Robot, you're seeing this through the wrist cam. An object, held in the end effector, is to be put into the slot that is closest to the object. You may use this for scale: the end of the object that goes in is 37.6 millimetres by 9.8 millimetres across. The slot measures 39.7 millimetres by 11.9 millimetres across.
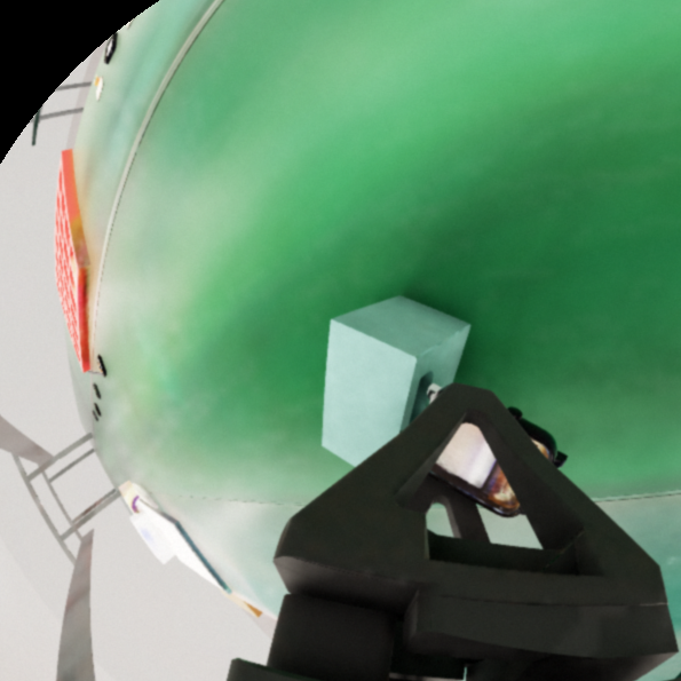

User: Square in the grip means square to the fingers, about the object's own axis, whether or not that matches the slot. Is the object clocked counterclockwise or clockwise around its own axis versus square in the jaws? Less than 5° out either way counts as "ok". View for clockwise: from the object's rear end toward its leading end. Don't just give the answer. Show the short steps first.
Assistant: Across its leading end, its midline runs from [411, 445] to [429, 385]
Square in the fingers, that would run from [413, 442] to [426, 388]
So it's rolled about 9° clockwise
Answer: Clockwise
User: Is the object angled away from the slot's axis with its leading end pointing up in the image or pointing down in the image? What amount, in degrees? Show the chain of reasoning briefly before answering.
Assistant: Leading end at [419, 417]
30 mm back along its center line: [492, 457]
If it were straight, that would be at [493, 456]
The difference has a component of 1.2 px down in the image
At about 2.89 px/mm, that's 1.2 / 2.89 = 0.4 mm
Its rear end leans asin(0.4 / 30) = 1° that way, so its leading end points up in the image
Answer: Up, 1°
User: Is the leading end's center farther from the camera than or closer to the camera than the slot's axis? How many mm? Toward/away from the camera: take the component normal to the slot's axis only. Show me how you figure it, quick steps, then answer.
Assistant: Leading end at [419, 417], slot at [417, 416]
Gap along the axis ≈ 2.6 mm
Pushed straight in, it lands at [413, 414]
Its miss has a component of 4.0 px closer to the camera
Scale that way ≈ 0.8 px/mm
Offset = 4.0 / 0.8 = 5.0 mm
Answer: Closer, 5.0 mm
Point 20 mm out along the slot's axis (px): [463, 440]
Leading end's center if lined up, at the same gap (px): [422, 419]
